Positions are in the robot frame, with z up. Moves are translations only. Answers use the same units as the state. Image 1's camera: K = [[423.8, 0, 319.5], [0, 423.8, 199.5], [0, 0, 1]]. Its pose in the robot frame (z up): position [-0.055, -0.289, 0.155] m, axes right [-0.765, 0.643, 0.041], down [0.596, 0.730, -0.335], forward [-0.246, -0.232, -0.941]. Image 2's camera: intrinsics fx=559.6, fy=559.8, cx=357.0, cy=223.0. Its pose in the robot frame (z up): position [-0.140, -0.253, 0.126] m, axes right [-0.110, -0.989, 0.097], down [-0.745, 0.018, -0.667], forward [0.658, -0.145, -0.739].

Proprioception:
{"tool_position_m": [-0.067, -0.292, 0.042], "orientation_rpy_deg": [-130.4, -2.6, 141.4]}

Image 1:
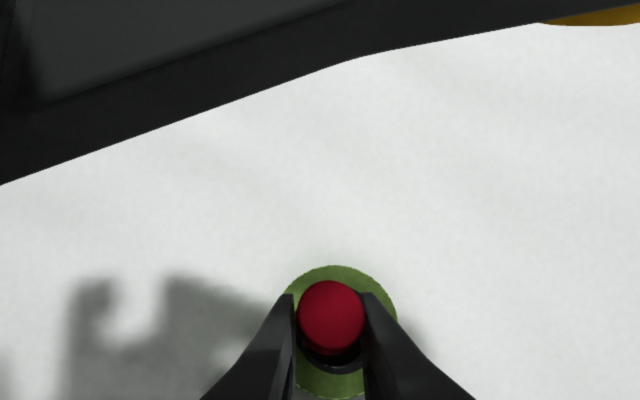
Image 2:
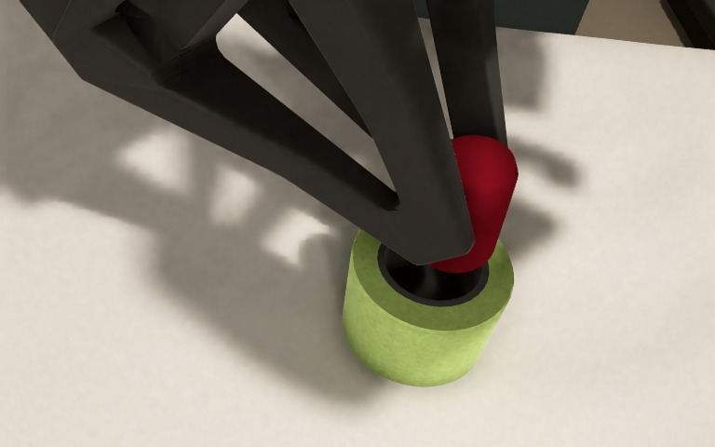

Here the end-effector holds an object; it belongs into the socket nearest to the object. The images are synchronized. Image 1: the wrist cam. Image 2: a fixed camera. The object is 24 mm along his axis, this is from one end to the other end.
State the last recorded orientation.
[-130.4, -2.6, 141.4]
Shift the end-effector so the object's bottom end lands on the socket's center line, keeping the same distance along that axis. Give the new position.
[-0.068, -0.289, 0.042]
